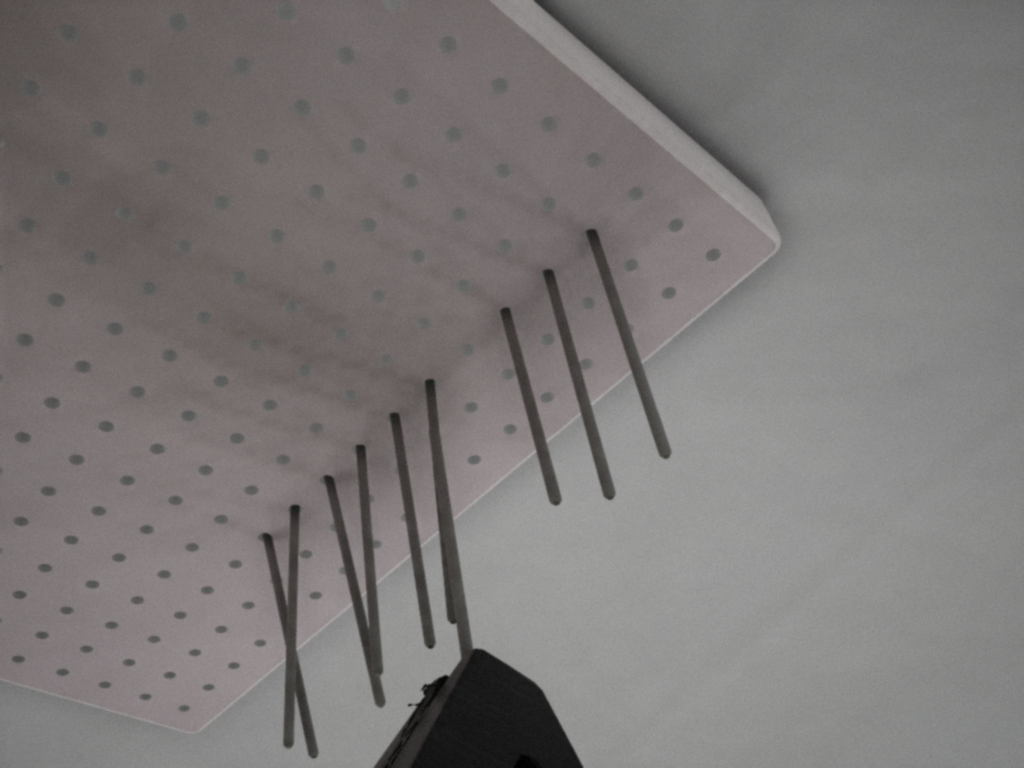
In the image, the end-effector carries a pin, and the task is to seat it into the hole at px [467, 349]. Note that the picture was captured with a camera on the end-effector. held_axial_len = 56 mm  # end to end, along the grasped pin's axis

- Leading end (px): [433, 428]
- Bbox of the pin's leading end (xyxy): [428, 424, 438, 432]
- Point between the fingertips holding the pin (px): [481, 701]
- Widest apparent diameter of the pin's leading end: 11 px
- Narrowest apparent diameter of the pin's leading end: 8 px
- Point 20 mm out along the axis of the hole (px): [483, 435]
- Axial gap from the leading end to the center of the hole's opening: 19 mm
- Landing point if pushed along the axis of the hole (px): [422, 349]
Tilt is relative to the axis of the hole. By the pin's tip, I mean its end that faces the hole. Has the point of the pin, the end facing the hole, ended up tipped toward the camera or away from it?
Away from it
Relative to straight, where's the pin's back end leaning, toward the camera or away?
It's leaning toward the camera.
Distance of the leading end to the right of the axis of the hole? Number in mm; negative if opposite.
-7
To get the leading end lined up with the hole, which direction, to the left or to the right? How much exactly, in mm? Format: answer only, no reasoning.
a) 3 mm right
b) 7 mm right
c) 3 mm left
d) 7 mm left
b
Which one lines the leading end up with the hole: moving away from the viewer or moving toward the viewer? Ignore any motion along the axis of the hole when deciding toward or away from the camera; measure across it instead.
Away
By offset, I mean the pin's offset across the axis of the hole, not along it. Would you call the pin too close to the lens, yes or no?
Yes
